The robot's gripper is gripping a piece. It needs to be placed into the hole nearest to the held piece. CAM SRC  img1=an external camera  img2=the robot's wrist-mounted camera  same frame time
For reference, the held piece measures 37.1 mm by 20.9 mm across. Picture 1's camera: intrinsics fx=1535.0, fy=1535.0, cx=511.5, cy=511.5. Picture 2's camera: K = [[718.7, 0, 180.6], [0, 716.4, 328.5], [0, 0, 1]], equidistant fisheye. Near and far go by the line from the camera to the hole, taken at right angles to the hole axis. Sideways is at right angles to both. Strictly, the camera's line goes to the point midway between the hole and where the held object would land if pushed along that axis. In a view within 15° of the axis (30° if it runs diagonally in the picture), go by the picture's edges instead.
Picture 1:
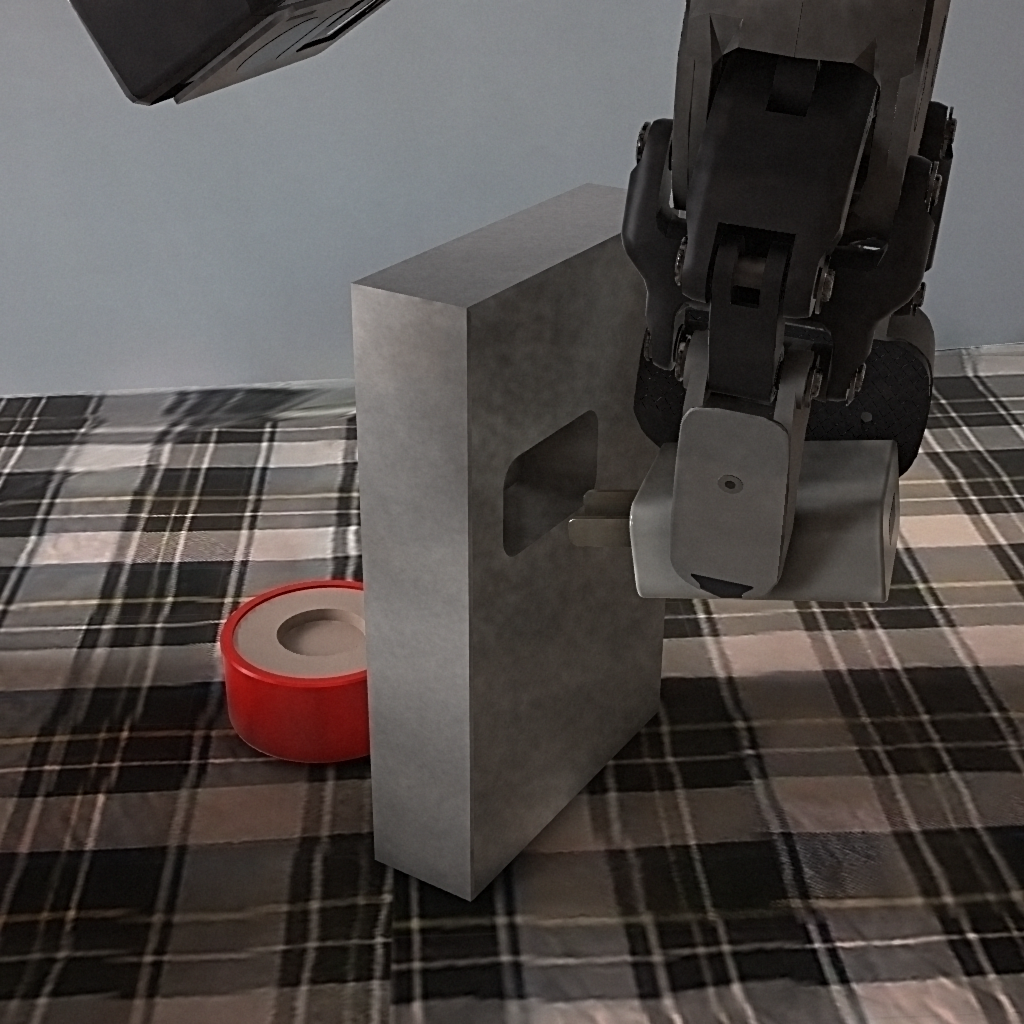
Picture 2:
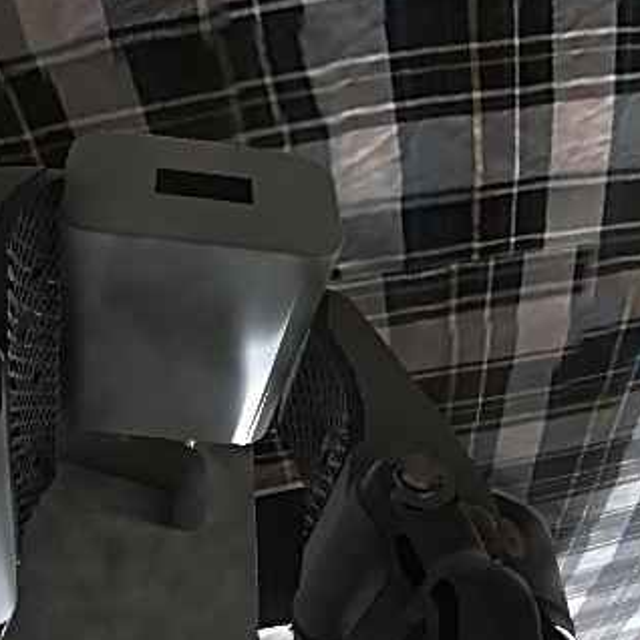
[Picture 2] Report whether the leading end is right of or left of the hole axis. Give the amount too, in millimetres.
right, 2.8 mm

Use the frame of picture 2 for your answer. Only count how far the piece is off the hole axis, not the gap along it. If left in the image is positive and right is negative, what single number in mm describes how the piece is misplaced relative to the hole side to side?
-2.8 mm

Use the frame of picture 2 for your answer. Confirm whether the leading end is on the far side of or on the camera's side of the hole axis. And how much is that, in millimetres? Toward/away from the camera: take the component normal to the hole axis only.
far side, 5.5 mm

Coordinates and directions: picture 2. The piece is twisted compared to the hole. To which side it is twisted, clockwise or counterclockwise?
Counterclockwise

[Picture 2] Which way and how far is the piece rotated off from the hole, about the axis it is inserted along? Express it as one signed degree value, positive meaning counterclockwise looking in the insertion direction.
+2.0°

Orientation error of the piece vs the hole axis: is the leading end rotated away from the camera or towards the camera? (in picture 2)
away

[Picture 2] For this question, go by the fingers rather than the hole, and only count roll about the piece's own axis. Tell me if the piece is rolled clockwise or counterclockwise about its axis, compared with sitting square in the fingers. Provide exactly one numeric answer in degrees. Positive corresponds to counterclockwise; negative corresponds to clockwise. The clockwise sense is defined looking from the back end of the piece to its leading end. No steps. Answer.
1.2

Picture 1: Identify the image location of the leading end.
[577, 517]

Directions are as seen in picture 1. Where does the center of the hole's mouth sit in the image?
[552, 481]

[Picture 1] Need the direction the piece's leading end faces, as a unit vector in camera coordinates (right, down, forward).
[-0.95, 0.00, 0.32]

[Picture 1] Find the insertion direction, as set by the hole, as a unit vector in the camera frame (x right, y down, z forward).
[-0.84, -0.24, 0.48]

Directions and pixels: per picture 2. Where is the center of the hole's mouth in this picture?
[119, 467]

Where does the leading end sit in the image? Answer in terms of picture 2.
[157, 433]

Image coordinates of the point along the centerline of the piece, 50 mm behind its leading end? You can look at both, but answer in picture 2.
[190, 258]

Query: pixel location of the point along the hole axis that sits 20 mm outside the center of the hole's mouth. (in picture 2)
[155, 409]

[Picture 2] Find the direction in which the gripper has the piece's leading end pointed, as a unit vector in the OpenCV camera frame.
[-0.12, 0.62, 0.77]

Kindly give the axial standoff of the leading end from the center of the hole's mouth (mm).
8.8 mm

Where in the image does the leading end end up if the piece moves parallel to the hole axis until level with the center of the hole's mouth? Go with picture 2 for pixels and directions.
[141, 457]

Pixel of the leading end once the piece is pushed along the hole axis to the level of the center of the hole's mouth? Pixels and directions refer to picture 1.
[540, 507]

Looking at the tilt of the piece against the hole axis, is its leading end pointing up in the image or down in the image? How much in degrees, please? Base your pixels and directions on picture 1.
down, 14.9°

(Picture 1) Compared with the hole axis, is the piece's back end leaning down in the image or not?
no
